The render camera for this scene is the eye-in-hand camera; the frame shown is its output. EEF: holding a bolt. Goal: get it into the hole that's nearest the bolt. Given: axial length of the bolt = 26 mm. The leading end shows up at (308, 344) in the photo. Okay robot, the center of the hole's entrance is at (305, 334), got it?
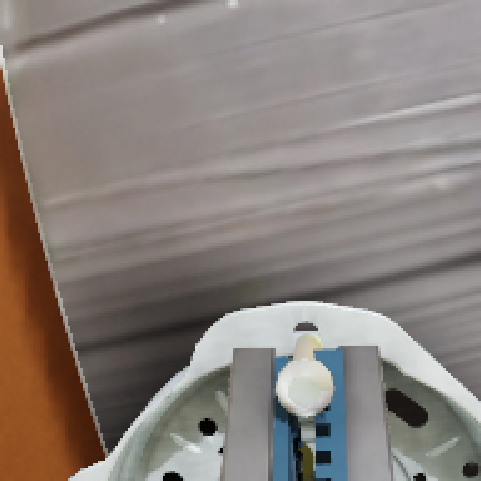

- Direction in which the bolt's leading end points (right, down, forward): [0.00, -0.08, 1.00]
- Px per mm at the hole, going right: 5.7
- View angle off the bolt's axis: 13.1 degrees

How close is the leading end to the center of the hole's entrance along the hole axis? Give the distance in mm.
Unclear when looking along the axis: about 3 to 18 mm. A side view would help.
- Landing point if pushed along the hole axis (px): (308, 325)

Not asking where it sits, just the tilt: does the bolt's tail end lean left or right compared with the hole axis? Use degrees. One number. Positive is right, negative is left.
-0.9

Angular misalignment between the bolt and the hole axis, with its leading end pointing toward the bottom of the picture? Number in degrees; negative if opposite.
+1.5

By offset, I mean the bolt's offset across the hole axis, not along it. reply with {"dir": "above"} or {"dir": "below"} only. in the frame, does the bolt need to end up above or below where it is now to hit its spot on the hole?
{"dir": "below"}

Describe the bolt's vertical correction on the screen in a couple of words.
Move it down

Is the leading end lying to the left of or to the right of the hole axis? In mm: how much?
Right, 0.5 mm

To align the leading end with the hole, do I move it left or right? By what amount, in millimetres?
Left, 0.5 mm
